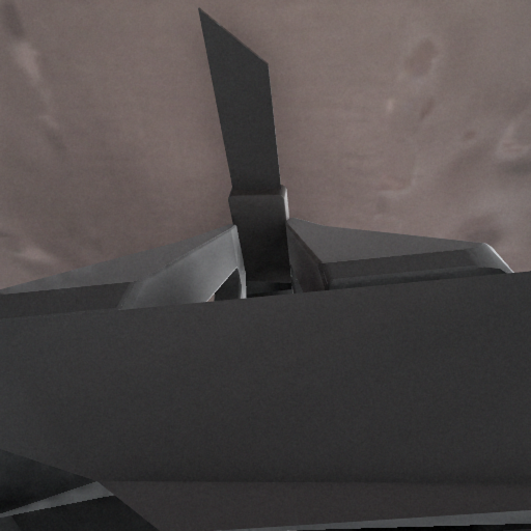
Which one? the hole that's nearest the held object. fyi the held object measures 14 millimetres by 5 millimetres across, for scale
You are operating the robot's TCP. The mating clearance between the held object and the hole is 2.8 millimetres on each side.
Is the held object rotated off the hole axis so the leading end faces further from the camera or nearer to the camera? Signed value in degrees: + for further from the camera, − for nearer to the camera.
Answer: +1

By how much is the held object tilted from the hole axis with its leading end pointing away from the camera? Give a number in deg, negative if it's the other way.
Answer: +1

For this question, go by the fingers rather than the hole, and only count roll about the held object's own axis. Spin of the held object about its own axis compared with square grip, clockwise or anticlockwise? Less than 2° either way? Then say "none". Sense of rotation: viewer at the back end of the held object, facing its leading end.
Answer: Clockwise

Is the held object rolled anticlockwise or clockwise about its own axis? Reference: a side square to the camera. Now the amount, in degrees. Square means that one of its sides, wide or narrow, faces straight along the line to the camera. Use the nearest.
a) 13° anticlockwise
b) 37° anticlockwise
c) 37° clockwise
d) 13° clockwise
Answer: d

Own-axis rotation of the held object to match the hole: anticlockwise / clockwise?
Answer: Anticlockwise

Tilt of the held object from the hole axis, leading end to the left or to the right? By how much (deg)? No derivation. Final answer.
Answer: 1° right

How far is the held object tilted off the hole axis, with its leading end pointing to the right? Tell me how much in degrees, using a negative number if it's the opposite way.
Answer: +1

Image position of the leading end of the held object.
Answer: (269, 277)

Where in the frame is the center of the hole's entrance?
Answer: (270, 279)

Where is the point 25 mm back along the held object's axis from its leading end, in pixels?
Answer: (259, 206)

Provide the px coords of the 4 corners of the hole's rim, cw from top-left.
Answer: (237, 270), (301, 263), (306, 287), (237, 295)

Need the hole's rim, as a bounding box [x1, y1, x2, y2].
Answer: [237, 263, 306, 295]

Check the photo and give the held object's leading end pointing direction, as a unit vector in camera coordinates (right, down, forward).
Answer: [0.11, 0.73, 0.67]

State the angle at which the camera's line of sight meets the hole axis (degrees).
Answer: 47

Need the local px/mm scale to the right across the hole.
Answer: 3.4

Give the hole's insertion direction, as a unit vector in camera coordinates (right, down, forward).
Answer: [0.10, 0.74, 0.66]

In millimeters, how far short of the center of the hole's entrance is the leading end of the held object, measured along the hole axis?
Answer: 1.3 mm

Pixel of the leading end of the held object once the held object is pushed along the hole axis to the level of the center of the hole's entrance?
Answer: (270, 280)

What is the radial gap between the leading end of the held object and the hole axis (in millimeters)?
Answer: 0.6
